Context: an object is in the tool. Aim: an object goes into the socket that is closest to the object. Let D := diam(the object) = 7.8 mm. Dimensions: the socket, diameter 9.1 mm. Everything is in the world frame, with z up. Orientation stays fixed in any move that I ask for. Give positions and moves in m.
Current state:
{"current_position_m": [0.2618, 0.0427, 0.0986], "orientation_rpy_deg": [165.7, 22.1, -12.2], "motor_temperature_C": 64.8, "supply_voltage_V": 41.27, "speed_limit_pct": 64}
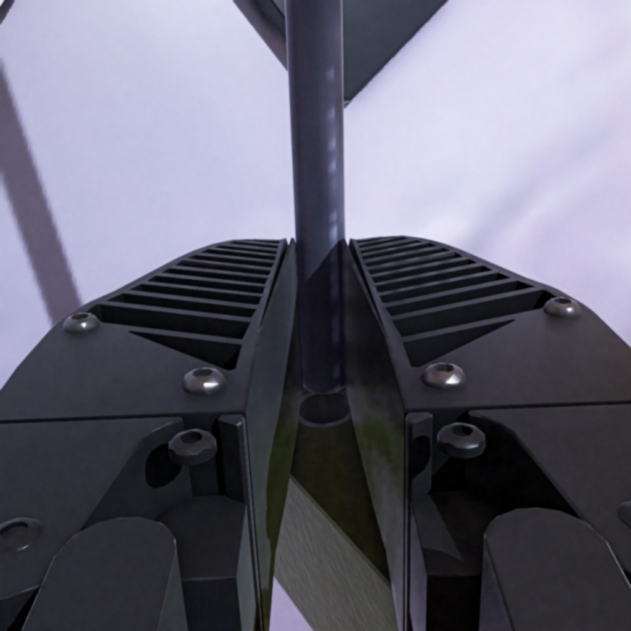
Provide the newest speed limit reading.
64%
